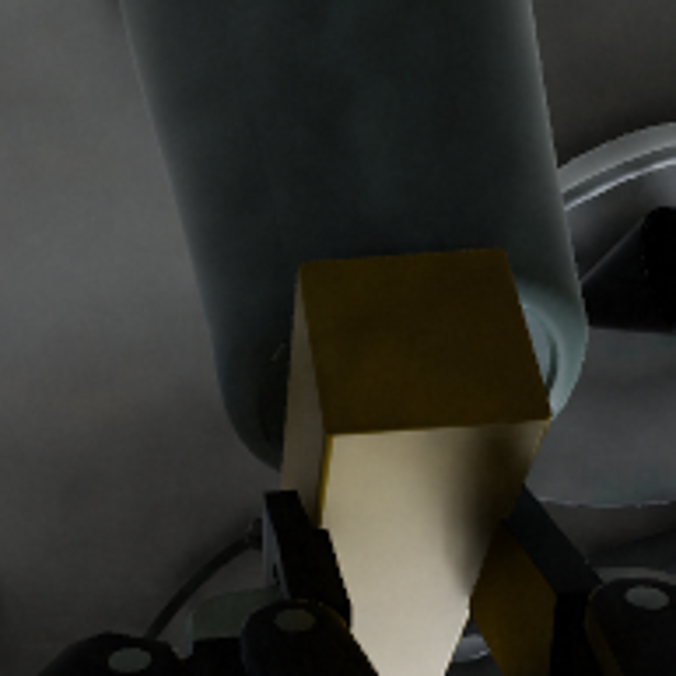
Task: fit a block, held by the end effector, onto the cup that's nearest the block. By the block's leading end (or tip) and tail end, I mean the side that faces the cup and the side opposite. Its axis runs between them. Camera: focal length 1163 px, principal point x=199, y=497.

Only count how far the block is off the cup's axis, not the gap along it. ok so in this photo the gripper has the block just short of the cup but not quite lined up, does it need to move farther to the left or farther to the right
farther to the right

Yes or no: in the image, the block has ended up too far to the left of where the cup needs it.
Yes

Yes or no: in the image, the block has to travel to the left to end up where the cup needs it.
No

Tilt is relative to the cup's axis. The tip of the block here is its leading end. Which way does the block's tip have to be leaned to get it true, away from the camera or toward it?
Away
